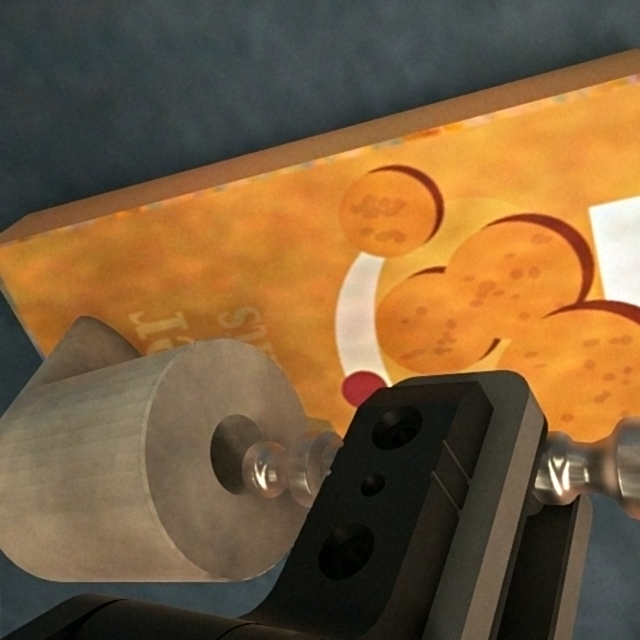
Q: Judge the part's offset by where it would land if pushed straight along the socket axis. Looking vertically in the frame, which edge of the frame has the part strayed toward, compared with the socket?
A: The bottom edge
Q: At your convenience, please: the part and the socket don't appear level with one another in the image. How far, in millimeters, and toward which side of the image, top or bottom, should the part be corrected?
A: Toward the top, 3 mm
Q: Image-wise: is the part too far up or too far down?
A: Too far down
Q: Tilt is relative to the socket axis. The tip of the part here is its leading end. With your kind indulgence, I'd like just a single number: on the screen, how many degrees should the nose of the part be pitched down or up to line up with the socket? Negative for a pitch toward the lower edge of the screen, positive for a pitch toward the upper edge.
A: -4.9°
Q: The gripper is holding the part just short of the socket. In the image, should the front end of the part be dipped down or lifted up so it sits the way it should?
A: down
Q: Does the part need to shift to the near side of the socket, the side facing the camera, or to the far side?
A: near
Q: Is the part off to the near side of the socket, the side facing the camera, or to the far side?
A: far
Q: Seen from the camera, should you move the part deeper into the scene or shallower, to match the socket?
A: Shallower
